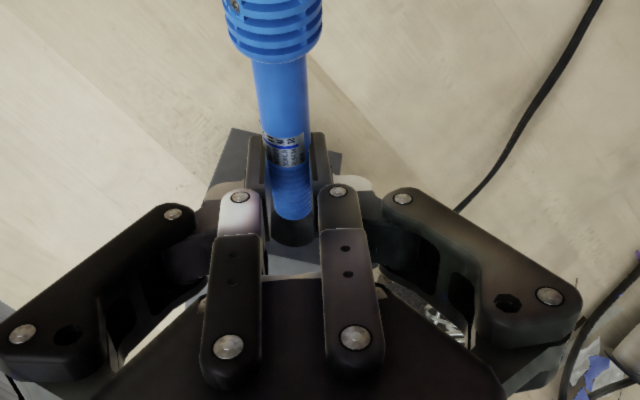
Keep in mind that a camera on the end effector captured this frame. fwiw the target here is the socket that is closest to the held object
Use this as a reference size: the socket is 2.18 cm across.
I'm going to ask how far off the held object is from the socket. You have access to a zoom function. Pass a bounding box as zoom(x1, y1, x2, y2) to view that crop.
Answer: zoom(200, 100, 390, 290)
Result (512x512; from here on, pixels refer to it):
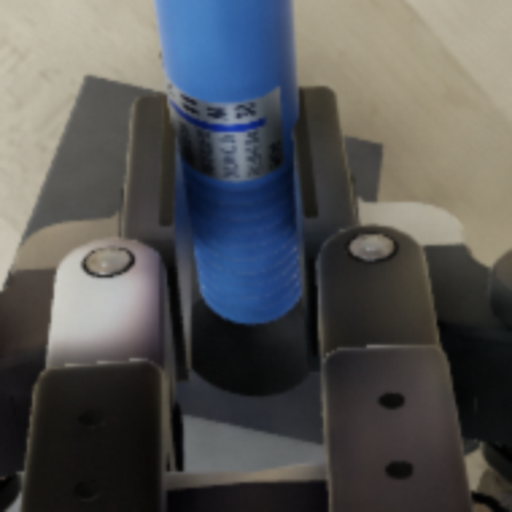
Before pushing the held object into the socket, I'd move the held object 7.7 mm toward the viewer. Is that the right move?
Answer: Not yet. Swing the held object's rear end 10.5° to the right and 14.4° away from the viewer, pivoting on its leading end. Then make that move, and push it straight in.
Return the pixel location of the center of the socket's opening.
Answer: (248, 341)
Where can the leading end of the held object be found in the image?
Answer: (252, 279)
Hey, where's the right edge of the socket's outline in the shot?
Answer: (316, 358)
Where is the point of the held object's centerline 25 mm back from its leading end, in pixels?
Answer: (242, 185)
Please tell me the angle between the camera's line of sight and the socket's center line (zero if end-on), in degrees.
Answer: 42.5
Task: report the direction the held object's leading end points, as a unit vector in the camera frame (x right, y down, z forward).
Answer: [0.01, 0.54, 0.84]
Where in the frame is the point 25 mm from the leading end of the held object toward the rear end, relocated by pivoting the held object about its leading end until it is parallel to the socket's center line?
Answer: (283, 159)
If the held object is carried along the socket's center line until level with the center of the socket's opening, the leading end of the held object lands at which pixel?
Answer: (246, 303)
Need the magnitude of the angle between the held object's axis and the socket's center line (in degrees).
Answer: 17.8
